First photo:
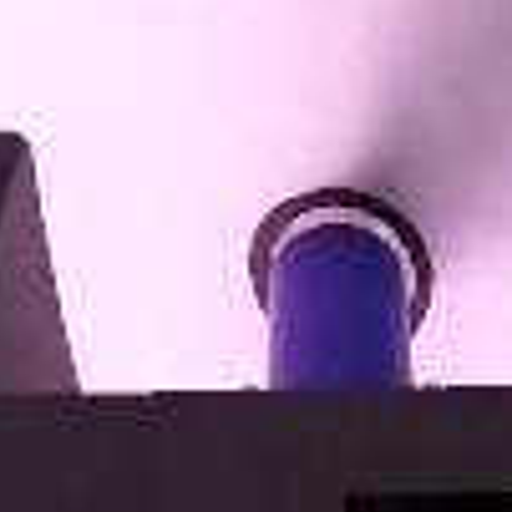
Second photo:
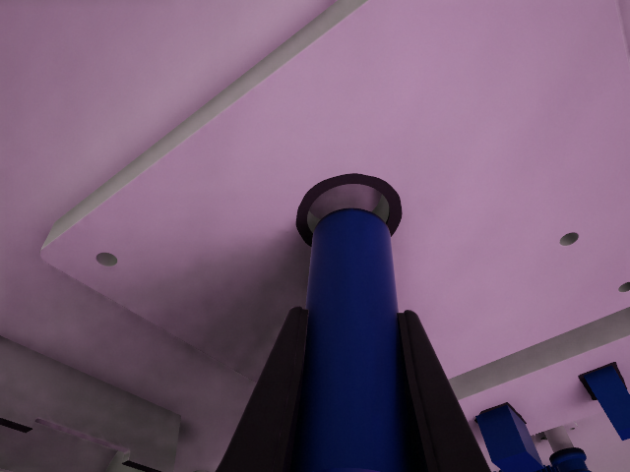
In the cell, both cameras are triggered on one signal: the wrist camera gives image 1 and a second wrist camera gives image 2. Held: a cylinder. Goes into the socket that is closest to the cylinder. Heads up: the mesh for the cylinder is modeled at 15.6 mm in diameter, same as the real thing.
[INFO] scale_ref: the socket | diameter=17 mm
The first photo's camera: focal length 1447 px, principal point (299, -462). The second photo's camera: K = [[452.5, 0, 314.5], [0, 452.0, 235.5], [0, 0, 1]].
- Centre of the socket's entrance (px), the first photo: (341, 275)
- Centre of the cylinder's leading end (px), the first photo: (336, 281)
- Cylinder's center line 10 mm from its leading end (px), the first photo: (338, 343)
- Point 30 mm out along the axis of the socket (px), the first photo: (303, 462)
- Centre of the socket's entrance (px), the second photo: (348, 217)
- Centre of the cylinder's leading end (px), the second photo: (351, 237)
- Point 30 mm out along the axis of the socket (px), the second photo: (375, 340)
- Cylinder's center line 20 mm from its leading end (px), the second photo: (351, 313)
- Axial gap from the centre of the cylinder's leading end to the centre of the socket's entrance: 4.1 mm
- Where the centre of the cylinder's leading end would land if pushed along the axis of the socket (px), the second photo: (348, 224)
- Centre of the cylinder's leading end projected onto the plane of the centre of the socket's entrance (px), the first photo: (340, 260)

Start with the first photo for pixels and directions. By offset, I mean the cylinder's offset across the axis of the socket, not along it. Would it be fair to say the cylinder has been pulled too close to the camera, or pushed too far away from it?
pulled

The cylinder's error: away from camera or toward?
Toward the camera.

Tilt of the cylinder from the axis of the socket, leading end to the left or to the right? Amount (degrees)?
Left, 9°

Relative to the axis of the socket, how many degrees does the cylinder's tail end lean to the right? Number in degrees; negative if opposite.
+9

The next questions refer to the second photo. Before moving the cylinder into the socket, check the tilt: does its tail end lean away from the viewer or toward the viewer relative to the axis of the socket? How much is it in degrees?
Toward, 5°

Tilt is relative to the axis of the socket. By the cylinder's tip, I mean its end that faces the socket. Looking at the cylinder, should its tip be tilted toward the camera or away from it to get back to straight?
toward
